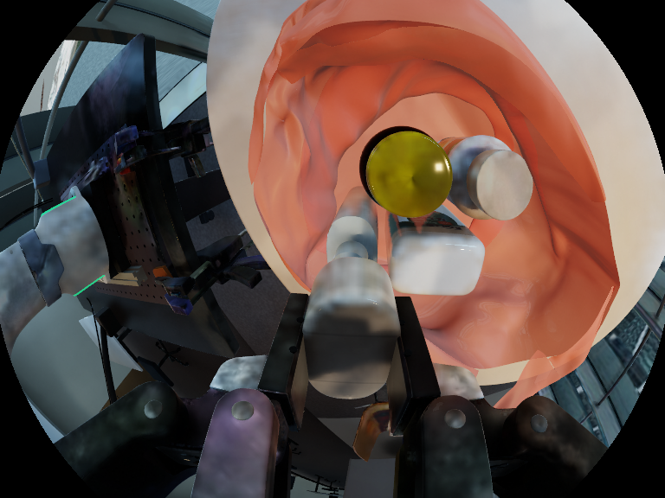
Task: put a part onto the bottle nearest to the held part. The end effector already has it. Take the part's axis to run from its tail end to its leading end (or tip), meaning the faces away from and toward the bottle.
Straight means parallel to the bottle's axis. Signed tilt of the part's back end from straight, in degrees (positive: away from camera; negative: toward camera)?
-2°
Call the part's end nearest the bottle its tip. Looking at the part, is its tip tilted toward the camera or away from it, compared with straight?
away
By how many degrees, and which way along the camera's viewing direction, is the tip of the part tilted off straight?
2° away from the camera
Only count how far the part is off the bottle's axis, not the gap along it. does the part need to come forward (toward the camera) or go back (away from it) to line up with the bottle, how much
back, 4 mm
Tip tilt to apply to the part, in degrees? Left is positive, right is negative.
-5°
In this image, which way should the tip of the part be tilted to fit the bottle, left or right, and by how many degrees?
Right, 5 degrees
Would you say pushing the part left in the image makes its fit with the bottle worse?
No
